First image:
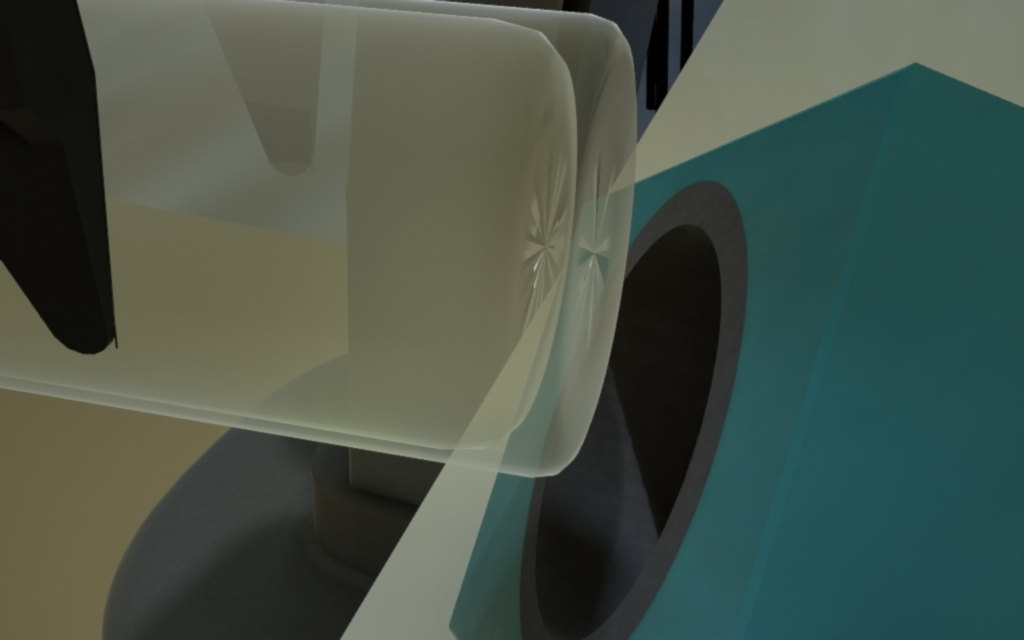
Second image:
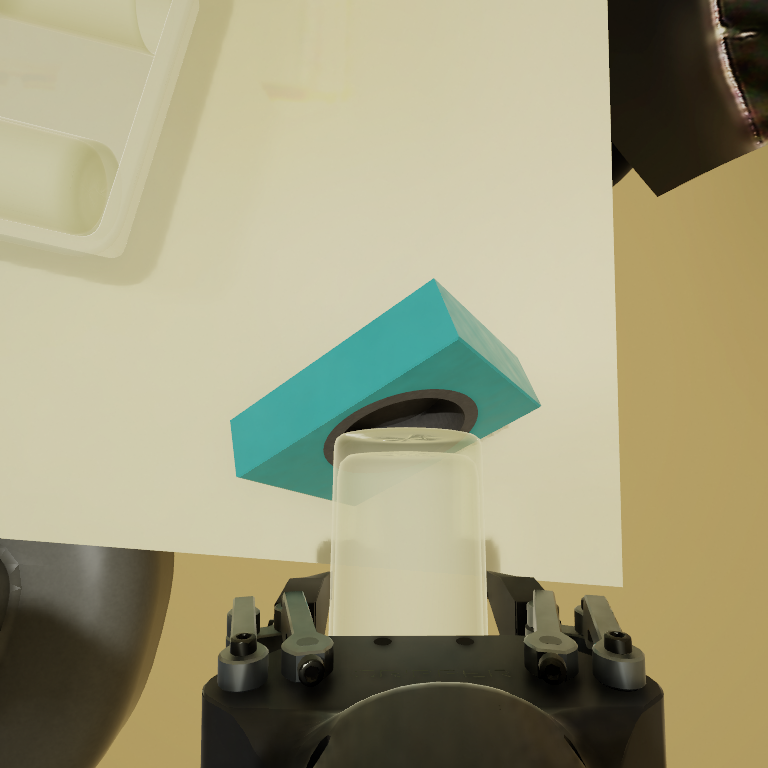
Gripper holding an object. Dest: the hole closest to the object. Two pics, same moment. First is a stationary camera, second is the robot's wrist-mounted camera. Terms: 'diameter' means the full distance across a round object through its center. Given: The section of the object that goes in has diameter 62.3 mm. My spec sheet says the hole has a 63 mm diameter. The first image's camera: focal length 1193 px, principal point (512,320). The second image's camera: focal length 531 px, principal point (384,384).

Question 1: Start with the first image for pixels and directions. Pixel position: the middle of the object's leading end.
(603,254)
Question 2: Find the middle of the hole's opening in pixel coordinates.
(617,427)
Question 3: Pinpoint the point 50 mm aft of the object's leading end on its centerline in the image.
(261,210)
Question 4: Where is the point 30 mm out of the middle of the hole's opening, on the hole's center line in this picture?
(424,363)
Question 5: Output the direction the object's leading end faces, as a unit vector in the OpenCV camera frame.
[0.97, 0.14, -0.21]
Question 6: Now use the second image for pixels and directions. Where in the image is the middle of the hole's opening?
(402,435)
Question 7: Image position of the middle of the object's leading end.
(407,436)
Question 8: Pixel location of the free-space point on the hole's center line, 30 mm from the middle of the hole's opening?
(419,492)
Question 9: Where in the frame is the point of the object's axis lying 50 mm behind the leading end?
(407,558)
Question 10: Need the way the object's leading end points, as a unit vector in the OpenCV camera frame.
[0.01, -0.98, 0.22]
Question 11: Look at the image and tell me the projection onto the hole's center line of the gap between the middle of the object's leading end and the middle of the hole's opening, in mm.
13 mm
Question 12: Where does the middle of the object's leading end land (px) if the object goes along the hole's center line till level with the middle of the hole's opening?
(399,409)
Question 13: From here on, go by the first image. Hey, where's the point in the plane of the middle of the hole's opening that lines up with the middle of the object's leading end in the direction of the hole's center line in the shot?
(692,286)
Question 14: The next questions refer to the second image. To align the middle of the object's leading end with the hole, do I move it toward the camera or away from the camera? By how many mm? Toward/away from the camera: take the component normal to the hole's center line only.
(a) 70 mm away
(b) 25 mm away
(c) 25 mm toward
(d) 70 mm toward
b
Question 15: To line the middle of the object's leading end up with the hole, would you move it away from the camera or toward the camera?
away
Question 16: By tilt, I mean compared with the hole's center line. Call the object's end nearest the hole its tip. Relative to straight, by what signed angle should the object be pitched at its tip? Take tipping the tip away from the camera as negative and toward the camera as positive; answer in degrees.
-19°
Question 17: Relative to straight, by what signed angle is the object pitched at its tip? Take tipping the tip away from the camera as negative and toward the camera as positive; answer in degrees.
+19°
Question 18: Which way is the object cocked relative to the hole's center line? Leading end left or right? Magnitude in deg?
right, 17 deg
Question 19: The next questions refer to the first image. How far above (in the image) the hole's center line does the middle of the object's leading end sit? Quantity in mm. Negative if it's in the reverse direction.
22
